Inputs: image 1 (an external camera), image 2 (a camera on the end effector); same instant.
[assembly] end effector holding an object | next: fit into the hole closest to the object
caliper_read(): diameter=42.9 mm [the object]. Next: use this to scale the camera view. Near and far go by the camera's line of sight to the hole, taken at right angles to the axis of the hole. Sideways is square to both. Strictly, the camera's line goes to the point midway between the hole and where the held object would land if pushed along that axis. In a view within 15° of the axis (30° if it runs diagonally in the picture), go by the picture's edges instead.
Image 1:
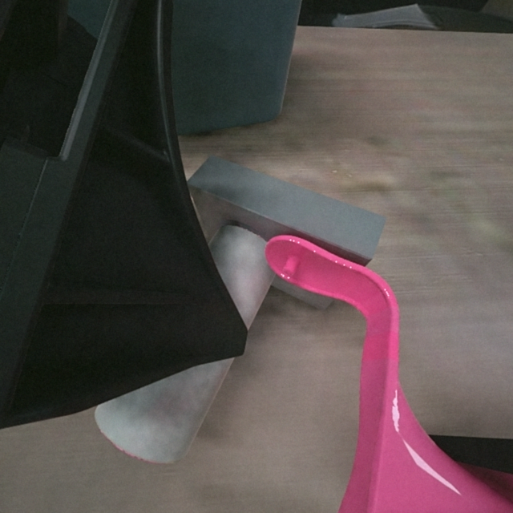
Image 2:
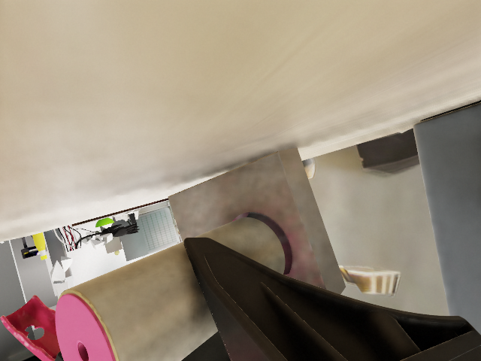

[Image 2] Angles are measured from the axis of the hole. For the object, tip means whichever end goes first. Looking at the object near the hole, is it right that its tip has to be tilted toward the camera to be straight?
No
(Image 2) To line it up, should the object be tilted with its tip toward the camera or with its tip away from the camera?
Tilt it 2° with its tip away from the camera.
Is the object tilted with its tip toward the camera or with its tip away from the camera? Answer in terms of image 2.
It's tilted 2° with its tip toward the camera.
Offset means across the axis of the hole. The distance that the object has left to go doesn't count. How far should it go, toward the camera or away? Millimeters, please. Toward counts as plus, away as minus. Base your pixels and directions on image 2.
+2 mm
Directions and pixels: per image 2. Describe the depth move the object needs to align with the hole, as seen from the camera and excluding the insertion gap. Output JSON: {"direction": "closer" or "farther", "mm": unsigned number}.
{"direction": "closer", "mm": 2}
